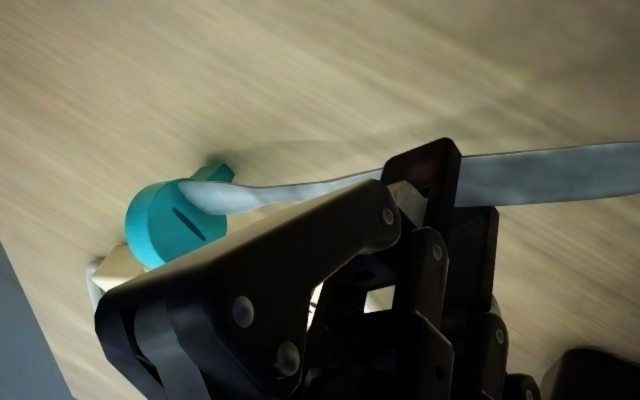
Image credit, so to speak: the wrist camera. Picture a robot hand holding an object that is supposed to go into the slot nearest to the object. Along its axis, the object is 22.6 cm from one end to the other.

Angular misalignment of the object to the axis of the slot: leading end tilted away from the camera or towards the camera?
Away

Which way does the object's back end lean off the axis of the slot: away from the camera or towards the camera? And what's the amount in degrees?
Towards, 3°

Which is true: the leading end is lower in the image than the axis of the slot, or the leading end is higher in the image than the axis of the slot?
Higher

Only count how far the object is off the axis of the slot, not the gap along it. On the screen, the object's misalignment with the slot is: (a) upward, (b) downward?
(a) upward

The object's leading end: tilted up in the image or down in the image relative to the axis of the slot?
Up

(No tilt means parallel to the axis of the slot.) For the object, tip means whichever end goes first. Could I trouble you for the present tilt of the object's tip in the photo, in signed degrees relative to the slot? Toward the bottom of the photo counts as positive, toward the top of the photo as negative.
-2°

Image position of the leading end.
x=188, y=198

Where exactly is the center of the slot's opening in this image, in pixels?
x=189, y=224

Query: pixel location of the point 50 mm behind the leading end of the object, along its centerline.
x=248, y=194

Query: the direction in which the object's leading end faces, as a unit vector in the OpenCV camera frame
[-0.65, 0.03, 0.76]

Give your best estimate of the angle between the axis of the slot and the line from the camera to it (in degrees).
32°

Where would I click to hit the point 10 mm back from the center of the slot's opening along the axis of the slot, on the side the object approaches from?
x=201, y=223

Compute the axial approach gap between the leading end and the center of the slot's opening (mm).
2.0 mm

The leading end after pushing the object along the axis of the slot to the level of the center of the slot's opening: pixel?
x=186, y=198

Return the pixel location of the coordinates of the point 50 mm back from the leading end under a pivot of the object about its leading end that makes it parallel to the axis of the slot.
x=253, y=189

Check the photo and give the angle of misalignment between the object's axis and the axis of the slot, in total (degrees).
4°
